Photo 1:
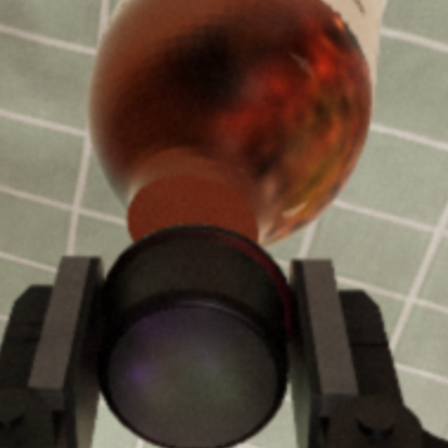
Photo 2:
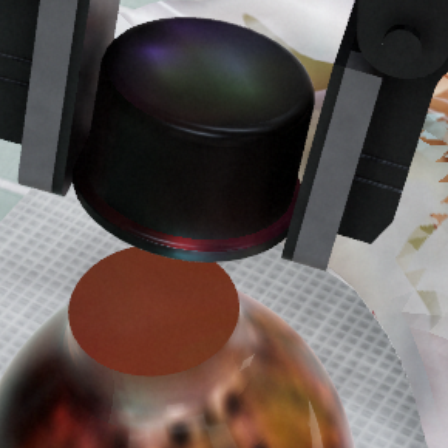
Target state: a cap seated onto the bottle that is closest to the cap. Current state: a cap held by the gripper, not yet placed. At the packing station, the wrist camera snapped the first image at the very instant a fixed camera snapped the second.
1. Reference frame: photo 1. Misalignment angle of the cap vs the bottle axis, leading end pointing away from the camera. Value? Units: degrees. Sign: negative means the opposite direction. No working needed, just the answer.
14.4
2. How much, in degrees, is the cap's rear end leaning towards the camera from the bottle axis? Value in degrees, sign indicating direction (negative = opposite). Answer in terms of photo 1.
14.4
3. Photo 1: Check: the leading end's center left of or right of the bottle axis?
right
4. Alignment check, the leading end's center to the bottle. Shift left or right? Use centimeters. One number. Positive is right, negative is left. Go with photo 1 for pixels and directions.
-0.46
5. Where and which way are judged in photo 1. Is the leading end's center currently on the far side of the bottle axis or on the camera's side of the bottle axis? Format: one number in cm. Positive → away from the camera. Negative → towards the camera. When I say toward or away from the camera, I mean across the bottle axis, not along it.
-0.42
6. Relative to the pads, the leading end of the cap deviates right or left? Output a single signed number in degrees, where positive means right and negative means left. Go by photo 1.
1.1
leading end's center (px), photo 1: (196, 308)
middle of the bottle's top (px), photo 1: (191, 229)
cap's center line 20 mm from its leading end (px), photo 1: (191, 376)
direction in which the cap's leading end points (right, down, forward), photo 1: [0.08, -0.37, 0.93]
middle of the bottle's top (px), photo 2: (153, 308)
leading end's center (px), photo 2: (187, 190)
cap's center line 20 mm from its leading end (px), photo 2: (209, 76)
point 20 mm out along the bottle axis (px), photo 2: (146, 220)
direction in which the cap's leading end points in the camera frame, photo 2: [-0.17, 0.81, 0.57]
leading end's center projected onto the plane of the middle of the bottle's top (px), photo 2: (193, 298)
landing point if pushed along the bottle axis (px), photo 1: (219, 219)
